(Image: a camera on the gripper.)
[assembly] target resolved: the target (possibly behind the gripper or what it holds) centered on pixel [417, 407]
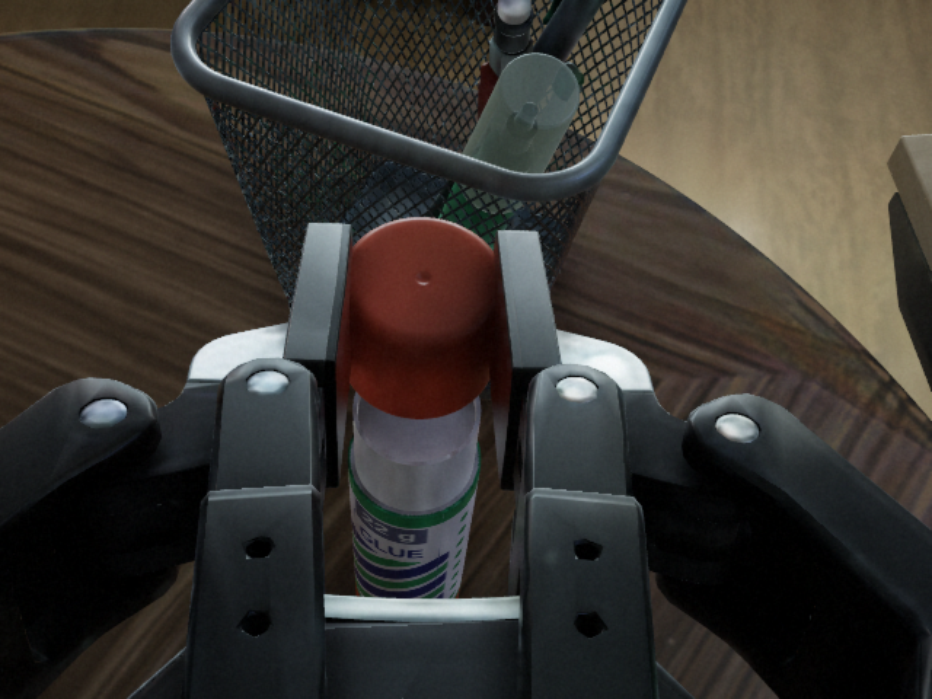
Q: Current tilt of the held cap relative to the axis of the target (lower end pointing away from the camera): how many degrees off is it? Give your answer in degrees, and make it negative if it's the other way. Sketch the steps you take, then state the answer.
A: Lower end at [418, 352]
20 mm back along its center line: [423, 283]
If it were straight, that would be at [421, 283]
The difference has a component of 0.6 px towards the camera
At about 5.2 px/mm, that's 0.6 / 5.2 = 0.1 mm
Its top leans asin(0.1 / 20) = 0° that way
Final answer: 0

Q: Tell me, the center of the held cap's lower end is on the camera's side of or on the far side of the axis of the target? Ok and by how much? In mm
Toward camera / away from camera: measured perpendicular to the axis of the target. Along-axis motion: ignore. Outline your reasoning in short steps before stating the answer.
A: Lower end at [418, 352], target at [417, 407]
Gap along the axis ≈ 14.4 mm
Pushed straight on, it lands at [416, 395]
Its miss has a component of 12.6 px away from the camera
Scale that way ≈ 4.77 px/mm
Offset = 12.6 / 4.77 = 2.6 mm
Final answer: 2.6 mm to the far side

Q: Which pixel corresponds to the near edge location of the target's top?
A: [414, 466]

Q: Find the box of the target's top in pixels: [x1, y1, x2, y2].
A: [352, 353, 481, 466]

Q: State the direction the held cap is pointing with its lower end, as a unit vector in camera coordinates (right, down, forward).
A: [-0.07, 0.54, 0.84]

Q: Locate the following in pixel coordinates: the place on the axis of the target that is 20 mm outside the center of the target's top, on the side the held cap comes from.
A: [420, 347]
